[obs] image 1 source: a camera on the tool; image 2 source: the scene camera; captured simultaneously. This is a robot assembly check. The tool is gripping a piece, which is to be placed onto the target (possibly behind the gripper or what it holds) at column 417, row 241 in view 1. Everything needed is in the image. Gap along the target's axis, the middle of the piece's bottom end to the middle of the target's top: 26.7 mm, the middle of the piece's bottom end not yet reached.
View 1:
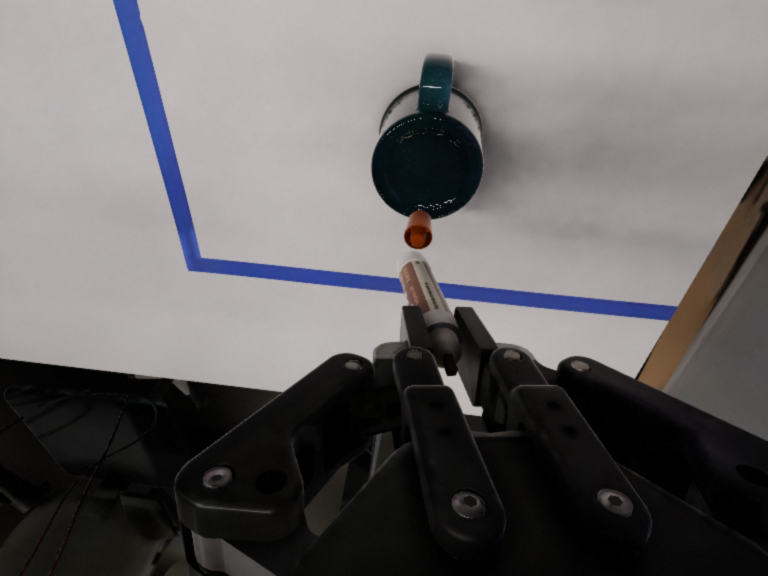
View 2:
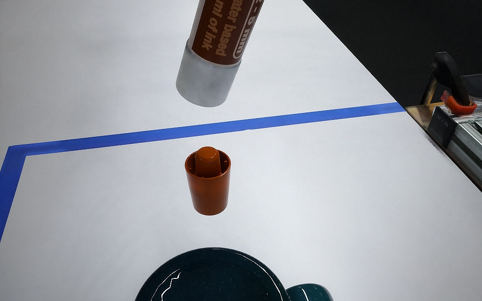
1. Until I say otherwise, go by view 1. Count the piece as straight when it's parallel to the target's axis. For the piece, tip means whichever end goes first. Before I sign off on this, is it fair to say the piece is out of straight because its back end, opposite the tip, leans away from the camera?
No
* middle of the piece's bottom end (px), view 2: [201, 89]
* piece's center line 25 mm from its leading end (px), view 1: [417, 280]
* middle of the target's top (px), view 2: [207, 152]
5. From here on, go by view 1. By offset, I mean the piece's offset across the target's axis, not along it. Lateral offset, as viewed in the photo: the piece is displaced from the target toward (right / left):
Left
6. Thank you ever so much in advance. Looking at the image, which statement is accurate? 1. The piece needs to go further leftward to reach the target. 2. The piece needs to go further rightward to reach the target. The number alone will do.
2
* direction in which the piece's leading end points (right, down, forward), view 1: [-0.06, -0.36, 0.93]
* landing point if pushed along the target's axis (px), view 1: [414, 242]
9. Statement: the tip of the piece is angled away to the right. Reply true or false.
false
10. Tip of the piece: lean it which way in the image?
Right
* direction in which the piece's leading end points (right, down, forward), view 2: [-0.32, 0.66, 0.68]
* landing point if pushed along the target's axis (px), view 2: [205, 149]
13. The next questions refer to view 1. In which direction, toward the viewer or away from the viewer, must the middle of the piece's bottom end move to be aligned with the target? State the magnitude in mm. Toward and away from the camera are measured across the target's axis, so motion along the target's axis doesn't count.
toward, 0.5 mm
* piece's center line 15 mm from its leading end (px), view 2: [213, 53]
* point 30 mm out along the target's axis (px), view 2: [203, 83]
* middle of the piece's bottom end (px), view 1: [412, 266]
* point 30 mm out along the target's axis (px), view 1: [414, 269]
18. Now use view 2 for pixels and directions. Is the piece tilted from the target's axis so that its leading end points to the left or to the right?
left
